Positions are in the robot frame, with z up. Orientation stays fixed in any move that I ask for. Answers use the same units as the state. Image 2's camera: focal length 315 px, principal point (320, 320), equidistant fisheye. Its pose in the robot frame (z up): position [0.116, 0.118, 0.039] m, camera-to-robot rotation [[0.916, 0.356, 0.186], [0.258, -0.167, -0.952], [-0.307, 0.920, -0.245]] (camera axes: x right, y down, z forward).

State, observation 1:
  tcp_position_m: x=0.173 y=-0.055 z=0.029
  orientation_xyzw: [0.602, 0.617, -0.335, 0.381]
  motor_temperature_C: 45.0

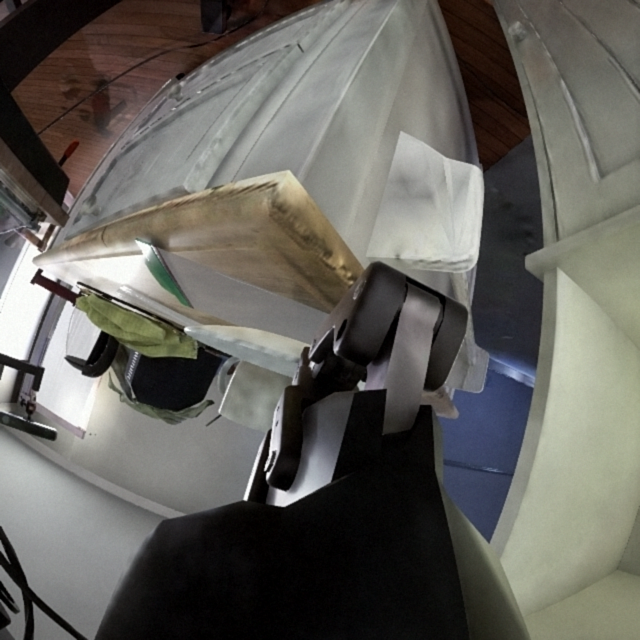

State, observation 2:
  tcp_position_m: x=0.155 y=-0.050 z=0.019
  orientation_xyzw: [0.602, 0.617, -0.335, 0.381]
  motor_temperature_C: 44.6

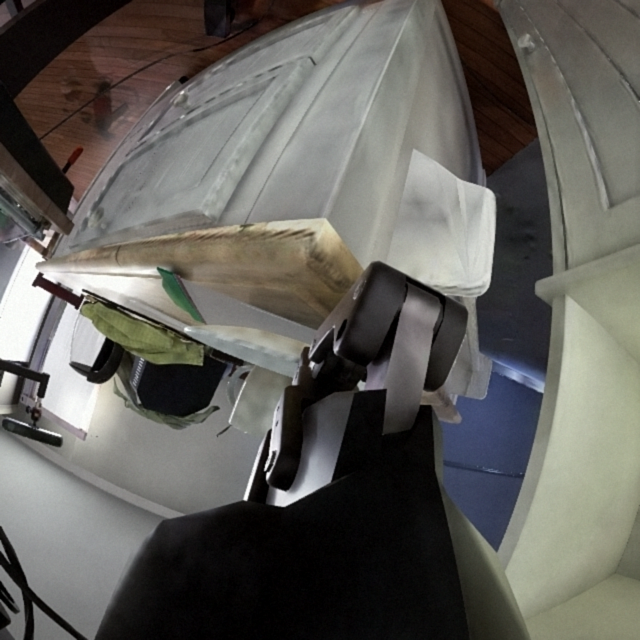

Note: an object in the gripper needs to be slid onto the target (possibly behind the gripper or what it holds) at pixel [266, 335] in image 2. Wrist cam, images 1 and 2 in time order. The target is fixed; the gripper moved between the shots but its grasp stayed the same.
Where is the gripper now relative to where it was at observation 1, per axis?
x=-0.018 y=0.005 z=-0.010

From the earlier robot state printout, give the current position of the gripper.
x=0.155 y=-0.050 z=0.019
